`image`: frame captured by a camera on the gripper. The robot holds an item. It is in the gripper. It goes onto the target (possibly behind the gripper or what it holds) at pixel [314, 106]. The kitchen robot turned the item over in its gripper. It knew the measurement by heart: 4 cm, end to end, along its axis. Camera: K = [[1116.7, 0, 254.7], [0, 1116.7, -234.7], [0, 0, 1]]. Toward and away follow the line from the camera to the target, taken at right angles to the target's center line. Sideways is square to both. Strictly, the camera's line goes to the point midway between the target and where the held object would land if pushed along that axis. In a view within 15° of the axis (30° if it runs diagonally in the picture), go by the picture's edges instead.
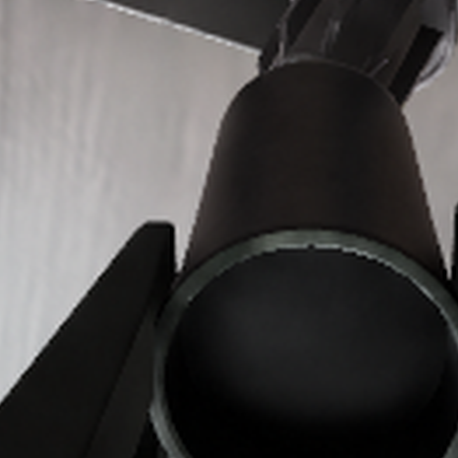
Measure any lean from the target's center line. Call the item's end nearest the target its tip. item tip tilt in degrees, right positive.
-13
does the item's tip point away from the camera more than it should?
yes
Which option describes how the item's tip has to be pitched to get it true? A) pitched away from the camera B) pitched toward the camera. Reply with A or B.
B
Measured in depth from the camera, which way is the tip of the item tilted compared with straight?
Away from the camera
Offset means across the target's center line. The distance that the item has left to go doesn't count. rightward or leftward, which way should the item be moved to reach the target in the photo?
leftward
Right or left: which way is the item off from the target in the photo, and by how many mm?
Right, 2.3 mm
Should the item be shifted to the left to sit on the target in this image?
Yes
